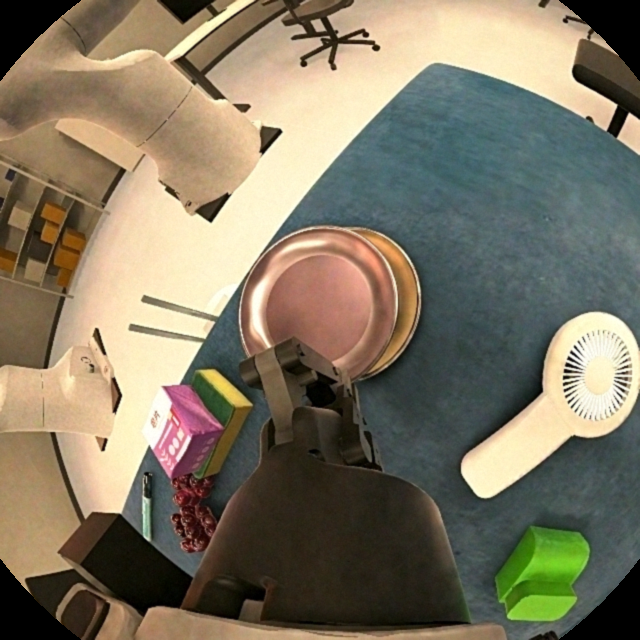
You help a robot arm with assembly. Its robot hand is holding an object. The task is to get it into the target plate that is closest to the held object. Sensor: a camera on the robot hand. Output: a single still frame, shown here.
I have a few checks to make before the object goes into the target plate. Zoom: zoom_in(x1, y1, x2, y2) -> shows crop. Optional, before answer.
zoom_in(170, 140, 460, 430)
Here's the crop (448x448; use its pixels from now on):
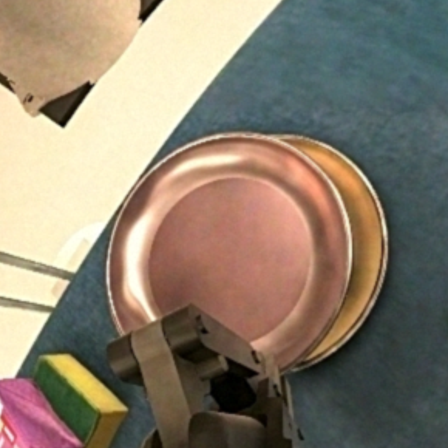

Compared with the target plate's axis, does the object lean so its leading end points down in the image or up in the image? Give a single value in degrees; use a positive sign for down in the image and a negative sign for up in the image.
-1

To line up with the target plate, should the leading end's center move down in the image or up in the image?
up

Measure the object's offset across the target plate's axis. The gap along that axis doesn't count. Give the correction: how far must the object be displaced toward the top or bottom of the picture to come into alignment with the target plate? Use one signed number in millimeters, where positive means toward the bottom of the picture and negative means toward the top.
-7 mm

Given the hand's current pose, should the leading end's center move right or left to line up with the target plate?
right

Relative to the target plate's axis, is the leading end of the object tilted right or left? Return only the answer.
left
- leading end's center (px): (224, 259)
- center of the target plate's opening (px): (258, 246)
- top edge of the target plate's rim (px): (255, 140)
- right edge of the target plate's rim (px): (381, 233)
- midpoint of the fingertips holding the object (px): (260, 383)
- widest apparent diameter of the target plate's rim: 240 px
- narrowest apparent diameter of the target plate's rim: 217 px
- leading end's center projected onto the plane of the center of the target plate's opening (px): (230, 263)
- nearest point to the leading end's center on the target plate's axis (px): (252, 242)
